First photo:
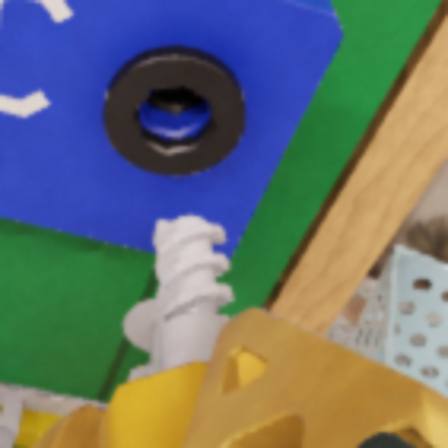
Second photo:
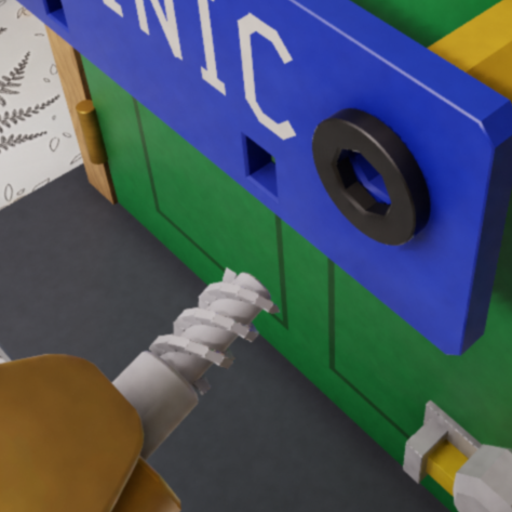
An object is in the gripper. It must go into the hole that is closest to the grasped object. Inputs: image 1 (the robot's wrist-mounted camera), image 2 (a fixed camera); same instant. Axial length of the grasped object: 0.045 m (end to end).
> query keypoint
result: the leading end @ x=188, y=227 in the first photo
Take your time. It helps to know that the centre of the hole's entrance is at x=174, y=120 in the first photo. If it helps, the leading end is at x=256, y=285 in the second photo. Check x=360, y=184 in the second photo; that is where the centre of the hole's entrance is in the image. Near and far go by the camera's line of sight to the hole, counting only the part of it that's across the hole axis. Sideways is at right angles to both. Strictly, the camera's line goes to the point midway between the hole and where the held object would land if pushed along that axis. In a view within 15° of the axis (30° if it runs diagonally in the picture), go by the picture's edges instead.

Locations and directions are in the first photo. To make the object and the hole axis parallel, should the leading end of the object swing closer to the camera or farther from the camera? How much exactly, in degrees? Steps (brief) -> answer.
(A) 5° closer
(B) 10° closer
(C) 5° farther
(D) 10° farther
If it were straight, the object would be seen about 42° from end-on
It's seen about 52° from end-on
Its back end leans 52 - 42 = 10° farther from the camera, so its leading end points closer to the camera
Answer: D
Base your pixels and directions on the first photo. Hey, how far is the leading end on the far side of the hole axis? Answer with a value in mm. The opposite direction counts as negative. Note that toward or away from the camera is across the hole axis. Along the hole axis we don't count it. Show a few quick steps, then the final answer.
The first photo: leading end at x=188, y=227, hole at x=174, y=120
The second photo: leading end at x=256, y=285, hole at x=360, y=184
Let g be the gap along the axis, d the offset away from the first photo's camera, and s the offset to the right in the first photo
s ≈ 2.2 mm
In the first photo it looks 15.4 mm out along the axis: 0.55 g + 0.83 d - 0.01 s = 15.4
In the second photo it looks 21.1 mm out along the axis: 0.88 g + 0.3 d - 0.38 s = 21.1
Solving: g = 24.0 mm, d = 2.7 mm
Answer: 2.7
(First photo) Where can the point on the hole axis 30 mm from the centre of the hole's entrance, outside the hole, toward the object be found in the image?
x=172, y=242
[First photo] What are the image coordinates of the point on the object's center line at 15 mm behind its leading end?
x=196, y=316
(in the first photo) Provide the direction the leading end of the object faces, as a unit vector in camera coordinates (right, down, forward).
[-0.04, -0.76, 0.65]
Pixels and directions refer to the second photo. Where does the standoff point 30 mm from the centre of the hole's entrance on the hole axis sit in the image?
x=211, y=290
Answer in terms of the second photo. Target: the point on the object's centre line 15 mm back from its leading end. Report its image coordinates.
x=183, y=363
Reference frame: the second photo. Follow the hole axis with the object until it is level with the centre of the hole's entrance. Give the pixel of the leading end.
x=373, y=200
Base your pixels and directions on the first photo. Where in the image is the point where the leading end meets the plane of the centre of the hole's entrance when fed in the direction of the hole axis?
x=187, y=132
